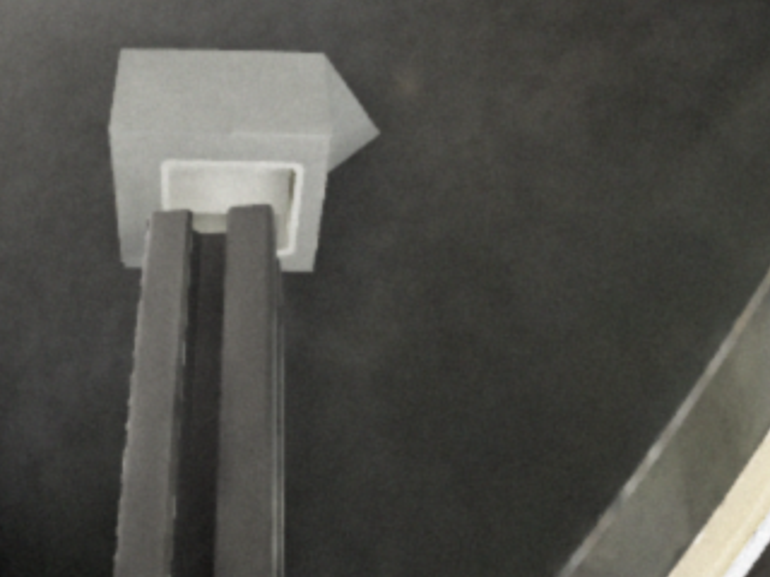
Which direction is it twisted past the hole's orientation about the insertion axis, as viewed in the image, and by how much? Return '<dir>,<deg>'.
counterclockwise,8

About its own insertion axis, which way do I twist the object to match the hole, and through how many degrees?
Clockwise, through 8 degrees.

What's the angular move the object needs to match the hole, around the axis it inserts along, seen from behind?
8 degrees clockwise

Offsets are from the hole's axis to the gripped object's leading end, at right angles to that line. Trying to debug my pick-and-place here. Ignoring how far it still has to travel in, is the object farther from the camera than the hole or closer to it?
Closer

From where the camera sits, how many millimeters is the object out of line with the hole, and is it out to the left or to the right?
3 mm, to the left

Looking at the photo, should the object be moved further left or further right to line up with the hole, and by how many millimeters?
Further right, 3 mm

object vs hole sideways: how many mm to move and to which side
3 mm, right
